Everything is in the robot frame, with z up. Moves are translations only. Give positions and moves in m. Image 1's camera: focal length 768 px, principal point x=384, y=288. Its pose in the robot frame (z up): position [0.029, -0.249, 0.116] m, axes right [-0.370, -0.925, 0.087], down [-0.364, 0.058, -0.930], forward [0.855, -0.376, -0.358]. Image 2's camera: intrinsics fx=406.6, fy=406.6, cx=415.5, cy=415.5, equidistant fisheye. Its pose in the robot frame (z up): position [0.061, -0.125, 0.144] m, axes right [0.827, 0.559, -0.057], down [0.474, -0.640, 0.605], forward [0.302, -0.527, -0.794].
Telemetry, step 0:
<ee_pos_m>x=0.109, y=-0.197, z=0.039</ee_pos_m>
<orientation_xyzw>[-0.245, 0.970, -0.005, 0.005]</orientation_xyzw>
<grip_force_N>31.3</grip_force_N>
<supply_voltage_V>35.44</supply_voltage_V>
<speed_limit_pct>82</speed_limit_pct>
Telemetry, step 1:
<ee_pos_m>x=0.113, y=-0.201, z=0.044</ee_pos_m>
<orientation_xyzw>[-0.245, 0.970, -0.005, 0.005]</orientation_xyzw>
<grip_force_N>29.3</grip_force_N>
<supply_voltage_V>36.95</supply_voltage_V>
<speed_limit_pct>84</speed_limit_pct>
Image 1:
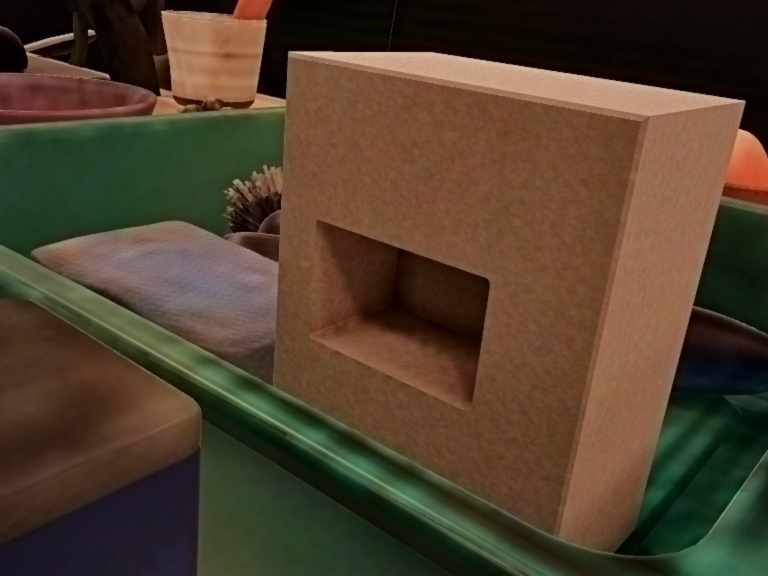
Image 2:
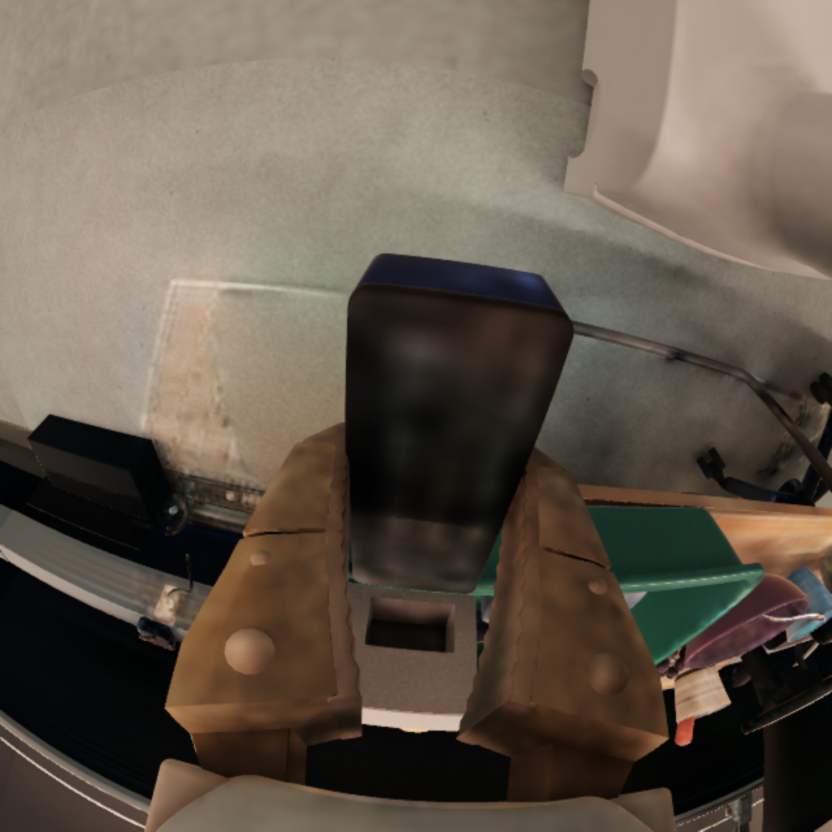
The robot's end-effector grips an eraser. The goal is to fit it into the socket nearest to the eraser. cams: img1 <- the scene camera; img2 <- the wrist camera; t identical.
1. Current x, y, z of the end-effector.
x=0.113, y=-0.201, z=0.044

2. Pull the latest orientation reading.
[-0.245, 0.970, -0.005, 0.005]

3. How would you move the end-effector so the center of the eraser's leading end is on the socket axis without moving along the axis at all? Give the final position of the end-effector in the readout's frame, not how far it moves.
x=0.117, y=-0.199, z=0.043

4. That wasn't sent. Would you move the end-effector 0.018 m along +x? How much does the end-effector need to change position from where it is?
x=0.018, y=0.000, z=0.000
